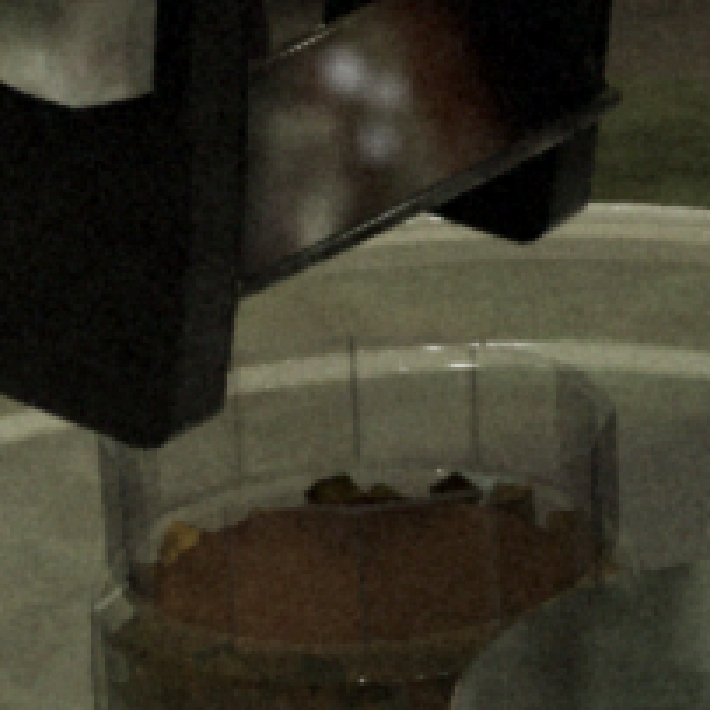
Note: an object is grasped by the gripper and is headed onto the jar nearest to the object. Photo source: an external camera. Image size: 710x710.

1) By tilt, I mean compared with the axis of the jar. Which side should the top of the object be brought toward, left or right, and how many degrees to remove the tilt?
Right, 22°

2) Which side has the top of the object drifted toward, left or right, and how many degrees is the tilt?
Left, 22°

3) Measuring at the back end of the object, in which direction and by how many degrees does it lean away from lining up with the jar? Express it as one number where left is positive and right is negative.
+22°

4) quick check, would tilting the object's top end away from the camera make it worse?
yes

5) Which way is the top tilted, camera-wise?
Away from the camera.
